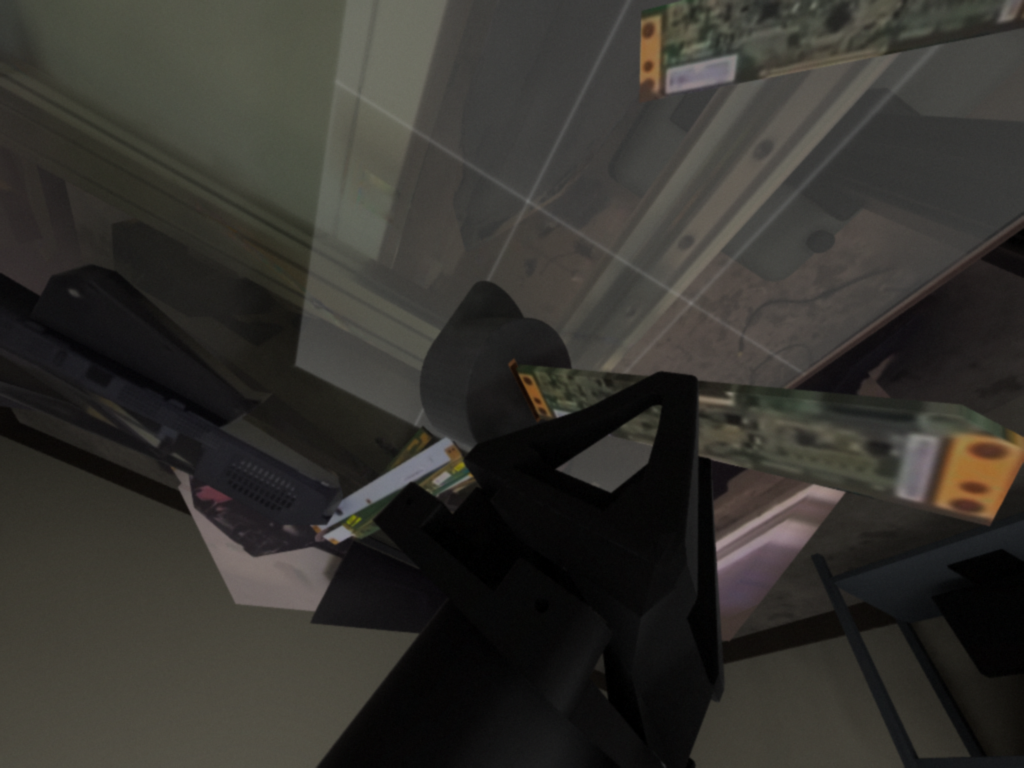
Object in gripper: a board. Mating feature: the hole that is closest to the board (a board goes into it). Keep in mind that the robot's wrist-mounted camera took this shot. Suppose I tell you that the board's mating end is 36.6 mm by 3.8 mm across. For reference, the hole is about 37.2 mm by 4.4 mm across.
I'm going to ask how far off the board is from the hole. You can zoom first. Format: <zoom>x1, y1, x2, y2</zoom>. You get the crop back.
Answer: <zoom>400, 170, 840, 610</zoom>
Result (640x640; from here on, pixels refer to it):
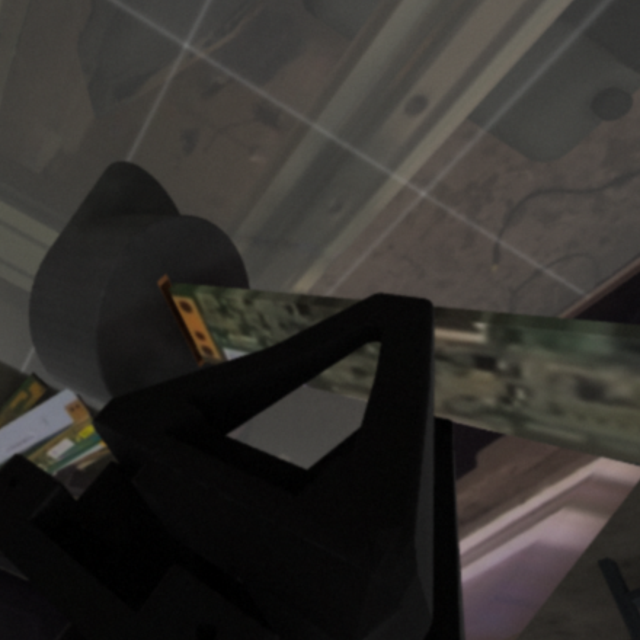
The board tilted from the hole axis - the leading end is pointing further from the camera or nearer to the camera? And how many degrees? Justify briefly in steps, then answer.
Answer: Leading end at (189, 324)
50 mm back along its center line: (308, 344)
If it were straight, that would be at (304, 349)
The difference has a component of 3.6 px further from the camera
At about 1.81 px/mm, that's 3.6 / 1.81 = 2.0 mm
Its tail end leans asin(2.0 / 50) = 2° that way, so its leading end points nearer to the camera
=> 2° nearer
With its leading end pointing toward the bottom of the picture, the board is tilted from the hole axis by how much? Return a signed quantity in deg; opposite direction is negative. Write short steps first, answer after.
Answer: Leading end at (189, 324)
50 mm back along its center line: (308, 344)
If it were straight, that would be at (304, 349)
The difference has a component of 5.1 px toward the top of the picture
At about 3.27 px/mm, that's 5.1 / 3.27 = 1.6 mm
Its tail end leans asin(1.6 / 50) = 2° that way, so its leading end points toward the bottom of the picture
=> +2
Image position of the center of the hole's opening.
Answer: (183, 322)
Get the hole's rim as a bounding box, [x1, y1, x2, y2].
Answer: [160, 279, 205, 363]
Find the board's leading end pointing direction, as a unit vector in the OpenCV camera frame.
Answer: [-0.70, -0.11, 0.71]
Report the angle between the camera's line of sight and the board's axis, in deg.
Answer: 48
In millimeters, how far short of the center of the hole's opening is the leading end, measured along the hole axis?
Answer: 1.3 mm
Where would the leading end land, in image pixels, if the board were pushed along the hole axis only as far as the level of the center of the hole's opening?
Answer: (187, 323)
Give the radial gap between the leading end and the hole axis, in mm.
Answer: 1.9
